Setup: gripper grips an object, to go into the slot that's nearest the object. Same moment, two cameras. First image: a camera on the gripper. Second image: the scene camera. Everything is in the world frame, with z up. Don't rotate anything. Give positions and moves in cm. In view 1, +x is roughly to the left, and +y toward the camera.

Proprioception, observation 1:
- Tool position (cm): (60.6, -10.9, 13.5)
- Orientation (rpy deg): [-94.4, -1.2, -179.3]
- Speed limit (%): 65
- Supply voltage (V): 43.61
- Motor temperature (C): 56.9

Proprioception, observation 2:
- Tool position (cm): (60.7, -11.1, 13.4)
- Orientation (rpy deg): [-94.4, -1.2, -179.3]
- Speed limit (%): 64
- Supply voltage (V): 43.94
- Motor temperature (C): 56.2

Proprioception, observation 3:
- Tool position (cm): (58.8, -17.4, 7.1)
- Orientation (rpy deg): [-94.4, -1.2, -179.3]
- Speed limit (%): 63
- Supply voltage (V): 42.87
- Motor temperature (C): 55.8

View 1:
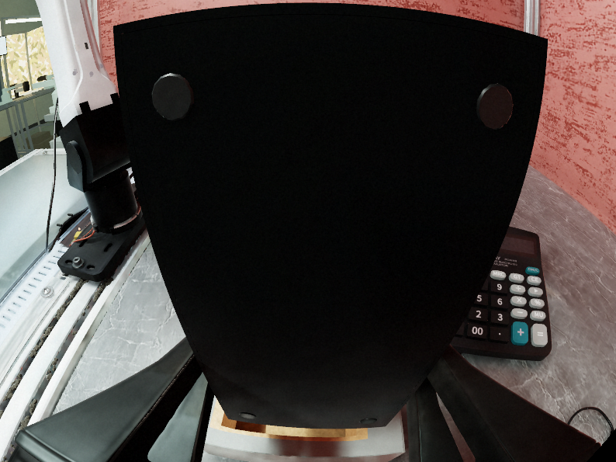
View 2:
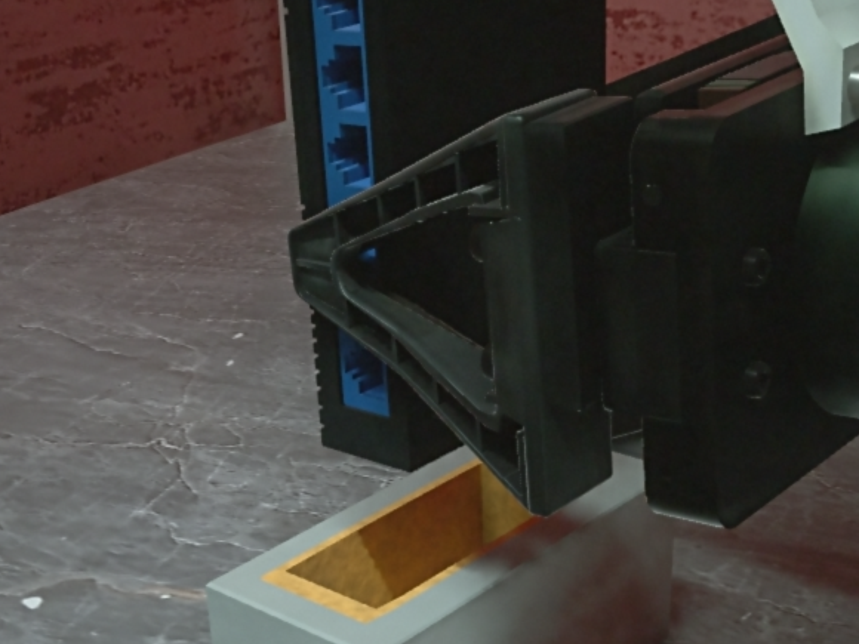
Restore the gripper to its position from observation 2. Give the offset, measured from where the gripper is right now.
(1.9, 6.3, 6.3)

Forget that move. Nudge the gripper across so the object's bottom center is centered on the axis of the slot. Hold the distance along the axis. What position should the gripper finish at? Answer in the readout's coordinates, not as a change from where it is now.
(59.7, -17.7, 7.1)
